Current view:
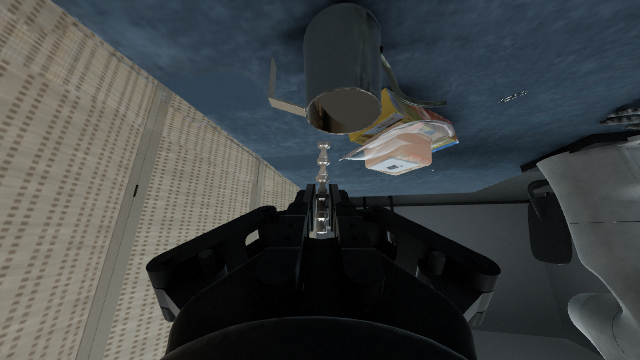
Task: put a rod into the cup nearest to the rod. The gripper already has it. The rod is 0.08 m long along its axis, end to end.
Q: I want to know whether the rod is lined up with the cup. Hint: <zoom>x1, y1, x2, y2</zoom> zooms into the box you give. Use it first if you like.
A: <zoom>240, 20, 450, 230</zoom>
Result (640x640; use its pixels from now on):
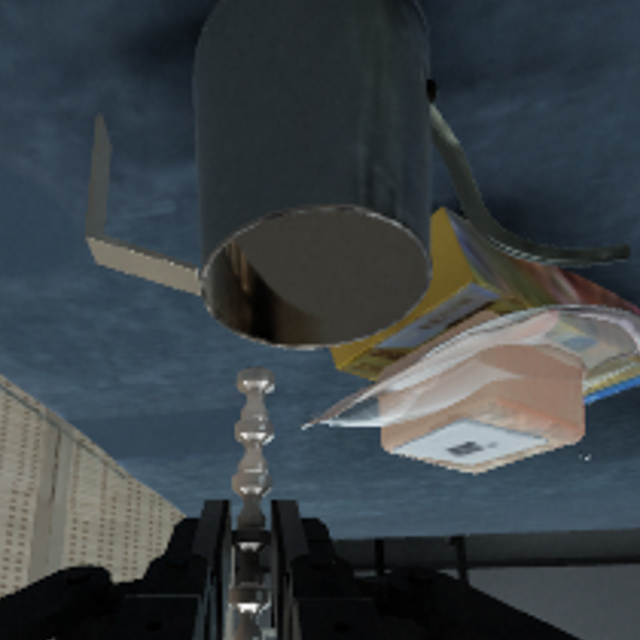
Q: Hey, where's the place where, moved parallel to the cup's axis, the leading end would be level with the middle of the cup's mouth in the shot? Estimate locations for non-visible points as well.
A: (255, 318)
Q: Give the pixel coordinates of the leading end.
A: (255, 374)
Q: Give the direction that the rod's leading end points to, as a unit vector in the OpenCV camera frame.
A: [0.03, -0.96, 0.27]
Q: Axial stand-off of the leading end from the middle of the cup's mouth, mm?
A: 19.3 mm
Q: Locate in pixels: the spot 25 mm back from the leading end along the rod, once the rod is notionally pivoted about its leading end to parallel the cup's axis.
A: (256, 452)
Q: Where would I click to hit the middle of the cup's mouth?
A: (313, 291)
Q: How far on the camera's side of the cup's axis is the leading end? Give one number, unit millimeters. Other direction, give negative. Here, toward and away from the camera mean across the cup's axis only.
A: -12.7
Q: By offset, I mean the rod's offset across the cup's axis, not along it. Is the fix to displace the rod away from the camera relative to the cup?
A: No
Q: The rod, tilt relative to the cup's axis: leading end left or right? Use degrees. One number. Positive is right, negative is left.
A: 1.5
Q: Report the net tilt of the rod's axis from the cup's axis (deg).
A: 1.5
